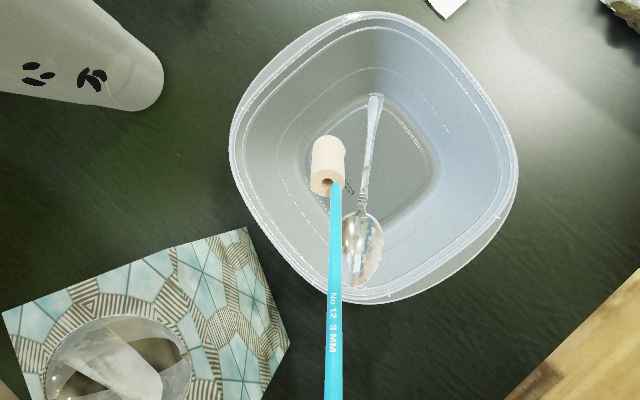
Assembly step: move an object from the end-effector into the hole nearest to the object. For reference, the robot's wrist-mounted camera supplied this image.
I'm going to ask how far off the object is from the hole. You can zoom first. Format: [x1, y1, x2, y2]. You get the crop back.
[280, 150, 380, 250]
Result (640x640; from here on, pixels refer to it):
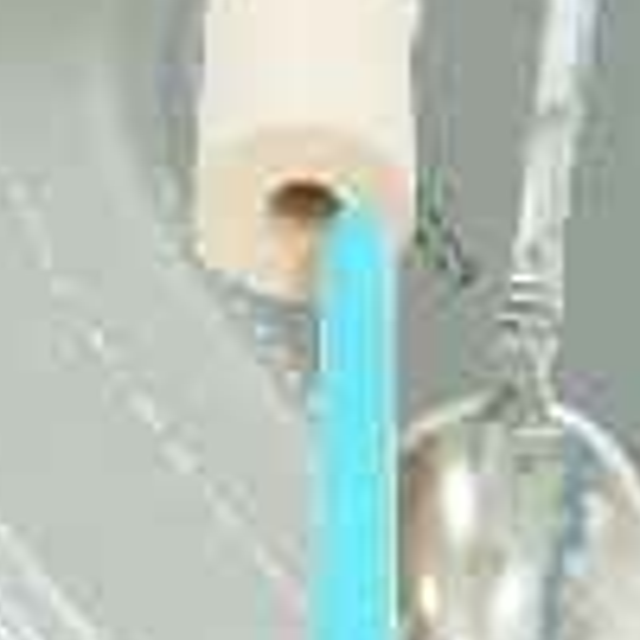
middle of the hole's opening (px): [304, 213]
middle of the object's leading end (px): [358, 230]
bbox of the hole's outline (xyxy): [263, 180, 344, 246]
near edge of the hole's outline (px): [303, 180]
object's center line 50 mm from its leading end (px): [353, 580]
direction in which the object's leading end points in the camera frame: [0.04, -0.65, 0.76]
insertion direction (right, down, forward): [0.03, -0.62, 0.78]
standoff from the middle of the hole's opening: 2.2 mm
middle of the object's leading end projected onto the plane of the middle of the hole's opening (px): [358, 218]
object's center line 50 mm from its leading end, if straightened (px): [361, 565]
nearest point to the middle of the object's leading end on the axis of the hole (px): [303, 226]
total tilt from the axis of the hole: 2.3°
